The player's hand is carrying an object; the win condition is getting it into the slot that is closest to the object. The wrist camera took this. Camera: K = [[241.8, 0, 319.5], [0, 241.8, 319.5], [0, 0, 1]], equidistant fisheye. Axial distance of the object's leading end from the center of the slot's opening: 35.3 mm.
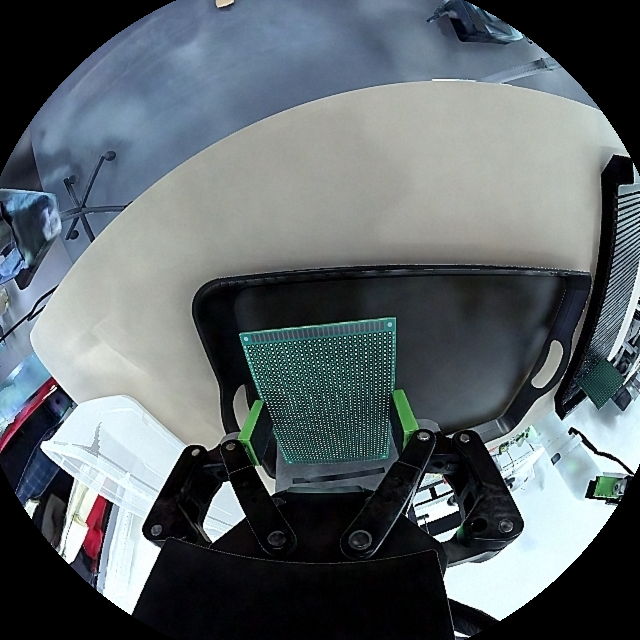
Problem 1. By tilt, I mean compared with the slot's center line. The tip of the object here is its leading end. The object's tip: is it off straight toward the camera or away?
Toward, by 8°.

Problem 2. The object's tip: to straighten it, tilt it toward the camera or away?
Away, by 8°.

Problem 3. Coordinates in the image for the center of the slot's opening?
(338, 477)

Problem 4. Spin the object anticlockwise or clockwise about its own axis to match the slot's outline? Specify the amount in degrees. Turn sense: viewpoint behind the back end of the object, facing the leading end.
anticlockwise, 5°

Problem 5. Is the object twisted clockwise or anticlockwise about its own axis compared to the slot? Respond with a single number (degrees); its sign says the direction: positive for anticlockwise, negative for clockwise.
-5

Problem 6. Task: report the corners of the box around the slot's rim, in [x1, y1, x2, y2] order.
[292, 467, 385, 483]

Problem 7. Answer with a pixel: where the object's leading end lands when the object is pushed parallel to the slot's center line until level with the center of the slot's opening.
(339, 477)

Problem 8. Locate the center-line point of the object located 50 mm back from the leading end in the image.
(330, 422)

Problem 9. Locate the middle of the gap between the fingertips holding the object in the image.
(329, 400)

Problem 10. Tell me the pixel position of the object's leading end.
(336, 462)

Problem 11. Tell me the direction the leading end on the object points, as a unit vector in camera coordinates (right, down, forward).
[0.13, 0.91, 0.40]
